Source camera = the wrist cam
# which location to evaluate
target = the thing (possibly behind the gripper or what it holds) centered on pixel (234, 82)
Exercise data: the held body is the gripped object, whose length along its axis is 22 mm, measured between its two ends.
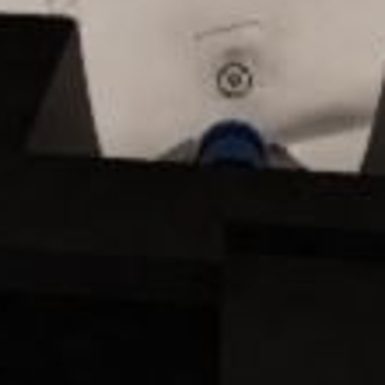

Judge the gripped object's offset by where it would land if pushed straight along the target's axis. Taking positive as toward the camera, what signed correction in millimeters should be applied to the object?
+4.0 mm

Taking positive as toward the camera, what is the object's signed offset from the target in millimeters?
-4.0 mm
